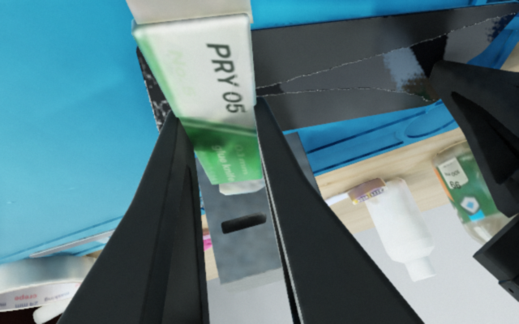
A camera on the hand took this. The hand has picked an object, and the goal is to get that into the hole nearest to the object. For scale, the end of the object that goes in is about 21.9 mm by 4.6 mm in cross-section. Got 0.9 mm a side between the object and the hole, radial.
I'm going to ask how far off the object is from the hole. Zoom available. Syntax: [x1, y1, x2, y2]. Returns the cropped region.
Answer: [180, 100, 340, 260]
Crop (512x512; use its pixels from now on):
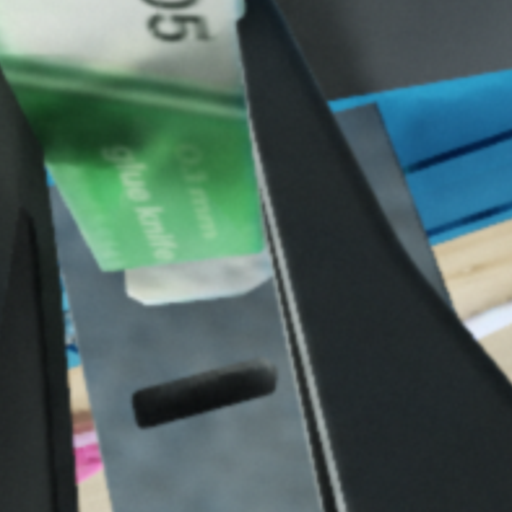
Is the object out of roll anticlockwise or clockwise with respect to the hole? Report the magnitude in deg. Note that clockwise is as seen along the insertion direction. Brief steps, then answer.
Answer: Across its leading end, its midline runs from [147, 306] to [250, 292]
Matched to the hole, that would run from [148, 313] to [249, 285]
So it's rolled about 7° clockwise
So: 7° clockwise
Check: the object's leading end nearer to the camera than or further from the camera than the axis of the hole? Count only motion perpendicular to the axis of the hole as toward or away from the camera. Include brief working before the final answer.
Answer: Leading end at [199, 299], hole at [206, 391]
Gap along the axis ≈ 23.6 mm
Pushed straight in, it lands at [211, 350]
Its miss has a component of 38.4 px further from the camera
Scale that way ≈ 5.97 px/mm
Offset = 38.4 / 5.97 = 6.4 mm
So: Further
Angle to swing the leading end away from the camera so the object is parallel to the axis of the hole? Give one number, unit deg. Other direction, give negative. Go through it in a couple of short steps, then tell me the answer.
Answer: If it were straight, the object would be seen about 21° from end-on
It's seen about 21° from end-on
Its rear end leans 21 - 21 = 0°
So: 0
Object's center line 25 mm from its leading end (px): [181, 228]
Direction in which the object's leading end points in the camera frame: [0.04, 0.43, 0.90]
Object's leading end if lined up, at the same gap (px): [193, 345]
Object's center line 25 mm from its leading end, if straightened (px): [182, 227]
